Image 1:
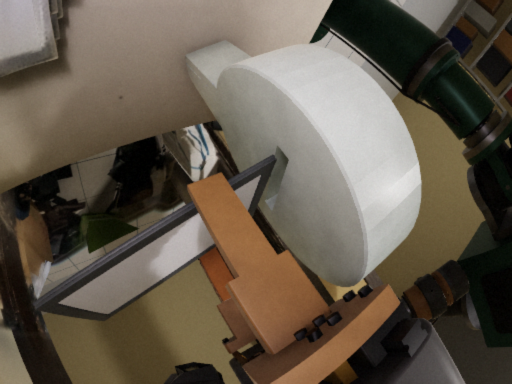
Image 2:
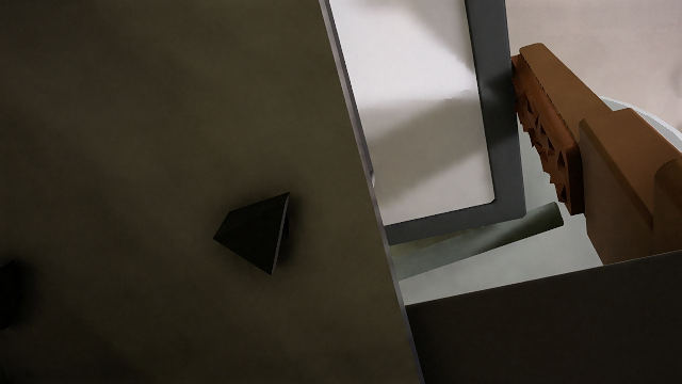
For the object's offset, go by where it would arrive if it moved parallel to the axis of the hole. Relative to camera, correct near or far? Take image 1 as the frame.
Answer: Near
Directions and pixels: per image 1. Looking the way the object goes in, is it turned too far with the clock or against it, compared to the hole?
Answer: Against it
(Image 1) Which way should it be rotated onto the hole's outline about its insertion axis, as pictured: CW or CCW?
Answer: CW
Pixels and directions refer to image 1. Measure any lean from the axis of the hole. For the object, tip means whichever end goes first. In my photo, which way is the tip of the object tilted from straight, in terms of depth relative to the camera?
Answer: Away from the camera
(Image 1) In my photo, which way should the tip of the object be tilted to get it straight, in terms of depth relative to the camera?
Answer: Toward the camera
